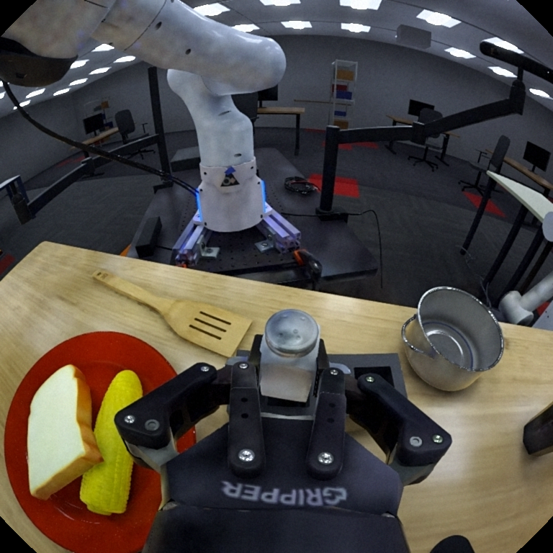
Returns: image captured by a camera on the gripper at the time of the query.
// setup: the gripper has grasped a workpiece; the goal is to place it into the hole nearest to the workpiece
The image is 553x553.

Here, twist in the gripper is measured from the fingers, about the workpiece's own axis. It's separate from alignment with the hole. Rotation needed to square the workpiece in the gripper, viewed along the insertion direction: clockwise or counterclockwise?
Counterclockwise
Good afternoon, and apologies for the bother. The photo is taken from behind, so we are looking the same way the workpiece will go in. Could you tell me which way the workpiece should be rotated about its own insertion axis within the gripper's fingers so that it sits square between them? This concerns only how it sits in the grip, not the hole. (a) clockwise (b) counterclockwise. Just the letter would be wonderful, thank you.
b
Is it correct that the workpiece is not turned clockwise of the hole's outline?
No
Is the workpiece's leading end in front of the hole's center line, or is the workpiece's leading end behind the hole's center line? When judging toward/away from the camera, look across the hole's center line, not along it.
Behind
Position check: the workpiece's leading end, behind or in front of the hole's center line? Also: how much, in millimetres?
2.5 mm behind
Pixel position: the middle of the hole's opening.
[288, 385]
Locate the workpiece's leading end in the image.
[287, 378]
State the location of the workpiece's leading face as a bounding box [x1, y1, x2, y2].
[261, 356, 311, 402]
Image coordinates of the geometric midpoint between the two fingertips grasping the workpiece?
[288, 349]
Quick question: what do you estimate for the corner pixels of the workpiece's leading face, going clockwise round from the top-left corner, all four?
[270, 356], [311, 362], [306, 402], [261, 395]
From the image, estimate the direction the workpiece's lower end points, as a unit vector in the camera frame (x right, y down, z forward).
[0.00, 0.75, 0.66]
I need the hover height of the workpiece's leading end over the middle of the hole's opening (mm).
8.2
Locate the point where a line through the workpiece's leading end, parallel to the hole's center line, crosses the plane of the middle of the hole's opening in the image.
[287, 382]
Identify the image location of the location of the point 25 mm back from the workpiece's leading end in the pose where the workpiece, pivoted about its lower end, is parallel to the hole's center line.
[288, 363]
